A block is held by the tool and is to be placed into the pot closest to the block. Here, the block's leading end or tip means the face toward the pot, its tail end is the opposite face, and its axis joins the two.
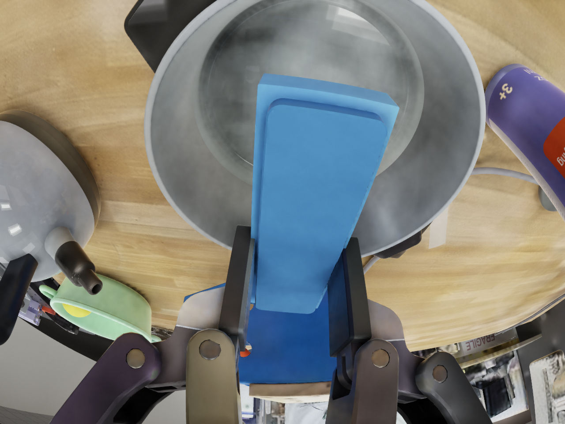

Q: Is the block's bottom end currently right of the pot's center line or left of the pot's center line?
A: Left
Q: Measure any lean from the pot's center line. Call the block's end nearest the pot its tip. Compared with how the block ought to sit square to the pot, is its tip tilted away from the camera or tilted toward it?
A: Away from the camera
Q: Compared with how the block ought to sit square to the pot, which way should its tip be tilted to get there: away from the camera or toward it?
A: Toward it
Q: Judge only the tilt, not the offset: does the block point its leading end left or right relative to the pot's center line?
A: Right
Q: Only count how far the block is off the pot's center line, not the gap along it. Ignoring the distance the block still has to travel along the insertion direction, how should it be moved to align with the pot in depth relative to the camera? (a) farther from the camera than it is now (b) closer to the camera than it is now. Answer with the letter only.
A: b
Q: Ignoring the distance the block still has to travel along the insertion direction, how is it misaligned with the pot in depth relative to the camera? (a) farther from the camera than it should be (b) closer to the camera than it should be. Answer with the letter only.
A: a
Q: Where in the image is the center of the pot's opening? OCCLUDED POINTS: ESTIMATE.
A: (326, 169)
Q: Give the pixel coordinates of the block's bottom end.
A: (300, 219)
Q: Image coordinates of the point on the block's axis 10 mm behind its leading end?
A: (299, 241)
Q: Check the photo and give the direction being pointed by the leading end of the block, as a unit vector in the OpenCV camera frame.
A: [0.05, -0.69, 0.72]
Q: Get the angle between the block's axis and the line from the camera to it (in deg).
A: 45°
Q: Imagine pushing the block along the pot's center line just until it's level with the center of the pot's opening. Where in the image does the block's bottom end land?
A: (298, 197)
